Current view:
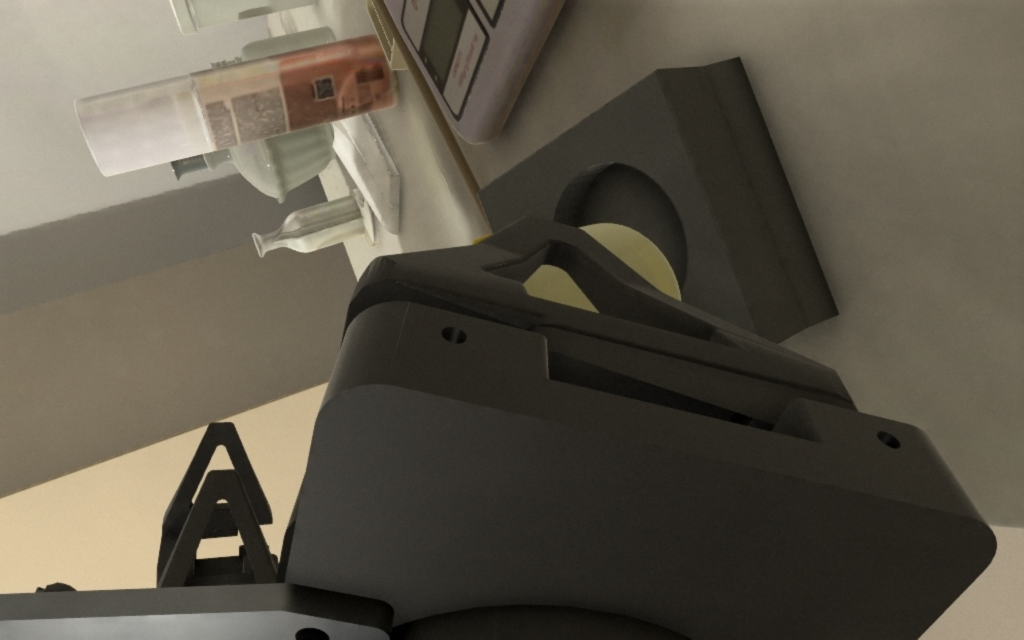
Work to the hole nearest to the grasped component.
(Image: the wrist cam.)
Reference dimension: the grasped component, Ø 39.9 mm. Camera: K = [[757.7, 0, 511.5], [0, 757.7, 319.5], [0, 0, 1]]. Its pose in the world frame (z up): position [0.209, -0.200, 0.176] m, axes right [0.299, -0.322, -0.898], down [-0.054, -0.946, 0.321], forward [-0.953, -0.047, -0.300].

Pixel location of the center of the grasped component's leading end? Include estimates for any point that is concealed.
[616, 299]
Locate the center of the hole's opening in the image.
[614, 248]
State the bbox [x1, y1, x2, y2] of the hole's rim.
[552, 162, 687, 330]
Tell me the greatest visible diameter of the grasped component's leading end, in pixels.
154 px
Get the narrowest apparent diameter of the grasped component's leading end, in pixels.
124 px
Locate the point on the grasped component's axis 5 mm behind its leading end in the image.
[604, 304]
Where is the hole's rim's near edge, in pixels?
[682, 223]
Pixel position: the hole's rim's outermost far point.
[557, 269]
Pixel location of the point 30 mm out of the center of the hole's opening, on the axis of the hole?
[534, 273]
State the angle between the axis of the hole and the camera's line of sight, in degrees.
40°
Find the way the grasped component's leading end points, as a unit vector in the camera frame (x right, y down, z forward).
[0.67, -0.23, 0.70]
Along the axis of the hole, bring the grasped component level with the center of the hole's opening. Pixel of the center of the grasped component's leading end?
[630, 294]
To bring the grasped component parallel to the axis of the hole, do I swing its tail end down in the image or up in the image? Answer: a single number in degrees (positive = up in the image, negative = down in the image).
-1
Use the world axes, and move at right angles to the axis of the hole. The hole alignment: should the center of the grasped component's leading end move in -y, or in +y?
+y
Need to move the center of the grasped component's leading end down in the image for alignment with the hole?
no
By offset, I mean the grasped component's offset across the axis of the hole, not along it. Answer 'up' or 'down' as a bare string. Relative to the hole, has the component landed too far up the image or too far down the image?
down
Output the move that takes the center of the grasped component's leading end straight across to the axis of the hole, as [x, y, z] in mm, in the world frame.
[-0.6, 12.6, -0.1]
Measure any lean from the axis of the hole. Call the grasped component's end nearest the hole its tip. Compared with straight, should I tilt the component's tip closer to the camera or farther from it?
Closer to the camera.
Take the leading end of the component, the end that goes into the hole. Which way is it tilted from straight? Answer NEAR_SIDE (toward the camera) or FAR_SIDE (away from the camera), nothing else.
FAR_SIDE
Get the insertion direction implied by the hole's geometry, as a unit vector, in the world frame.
[-0.39, -0.02, -0.92]
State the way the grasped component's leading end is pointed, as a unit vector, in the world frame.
[-0.46, -0.04, -0.89]
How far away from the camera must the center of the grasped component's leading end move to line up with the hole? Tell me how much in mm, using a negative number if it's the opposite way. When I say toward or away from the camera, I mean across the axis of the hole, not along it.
0
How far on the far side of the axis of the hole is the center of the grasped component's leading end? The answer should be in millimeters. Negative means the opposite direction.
0
